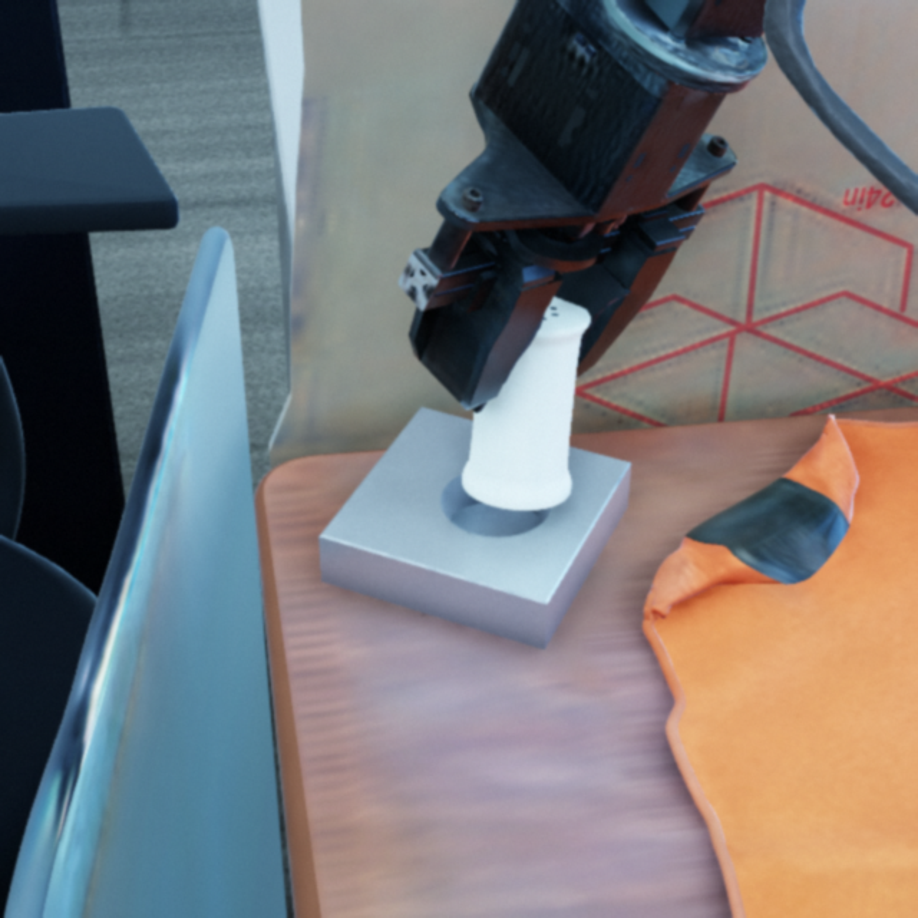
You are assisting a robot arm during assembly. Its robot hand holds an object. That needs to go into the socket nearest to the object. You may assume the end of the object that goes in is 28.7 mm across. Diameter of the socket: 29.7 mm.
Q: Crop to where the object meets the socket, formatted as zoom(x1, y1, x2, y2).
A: zoom(340, 290, 720, 670)
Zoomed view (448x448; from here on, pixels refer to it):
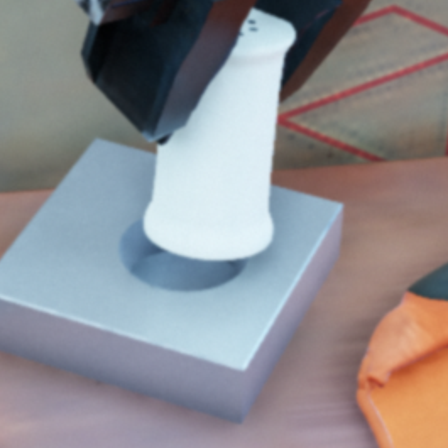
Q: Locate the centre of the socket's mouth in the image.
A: [184, 249]
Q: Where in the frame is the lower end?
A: [207, 233]
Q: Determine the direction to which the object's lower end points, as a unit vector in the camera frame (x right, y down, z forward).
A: [-0.07, 0.91, 0.42]
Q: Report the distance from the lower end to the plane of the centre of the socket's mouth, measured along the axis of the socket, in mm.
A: 8 mm
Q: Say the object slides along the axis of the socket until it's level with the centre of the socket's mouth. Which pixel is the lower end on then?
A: [206, 259]
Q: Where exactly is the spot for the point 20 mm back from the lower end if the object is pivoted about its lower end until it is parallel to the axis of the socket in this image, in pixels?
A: [210, 160]
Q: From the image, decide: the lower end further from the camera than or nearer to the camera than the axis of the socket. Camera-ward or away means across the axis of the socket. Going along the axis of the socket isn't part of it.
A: nearer
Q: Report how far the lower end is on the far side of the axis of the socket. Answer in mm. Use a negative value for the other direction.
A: -4
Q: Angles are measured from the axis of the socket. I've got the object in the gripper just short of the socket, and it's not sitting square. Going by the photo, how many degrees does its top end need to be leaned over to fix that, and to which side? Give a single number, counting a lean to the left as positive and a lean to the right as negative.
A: 2.9°
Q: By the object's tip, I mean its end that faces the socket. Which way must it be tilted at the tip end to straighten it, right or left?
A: right
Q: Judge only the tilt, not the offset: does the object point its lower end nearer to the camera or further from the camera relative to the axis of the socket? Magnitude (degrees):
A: nearer, 12.8 deg
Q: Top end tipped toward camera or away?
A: away
